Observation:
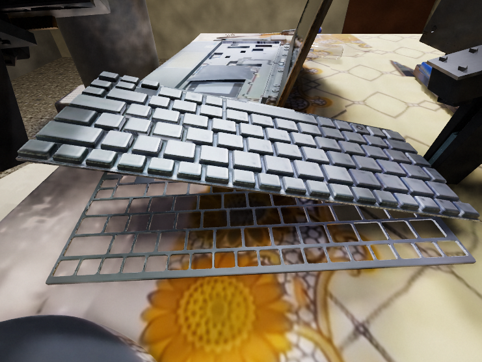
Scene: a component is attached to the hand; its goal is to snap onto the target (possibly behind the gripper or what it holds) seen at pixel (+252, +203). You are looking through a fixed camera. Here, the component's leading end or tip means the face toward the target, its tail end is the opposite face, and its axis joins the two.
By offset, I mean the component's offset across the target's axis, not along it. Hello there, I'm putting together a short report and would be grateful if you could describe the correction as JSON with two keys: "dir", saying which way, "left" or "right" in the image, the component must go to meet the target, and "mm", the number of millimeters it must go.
{"dir": "left", "mm": 9.0}
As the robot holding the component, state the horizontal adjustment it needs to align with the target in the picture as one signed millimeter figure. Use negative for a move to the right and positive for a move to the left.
+9.0 mm
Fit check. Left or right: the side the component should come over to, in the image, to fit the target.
Left
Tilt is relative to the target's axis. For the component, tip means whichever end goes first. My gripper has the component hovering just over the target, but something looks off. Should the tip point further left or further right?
Further right.
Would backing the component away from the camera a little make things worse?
Yes
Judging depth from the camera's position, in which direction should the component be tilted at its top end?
Toward the camera's position
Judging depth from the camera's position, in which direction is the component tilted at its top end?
Away from the camera's position
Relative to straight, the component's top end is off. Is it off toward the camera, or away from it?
away
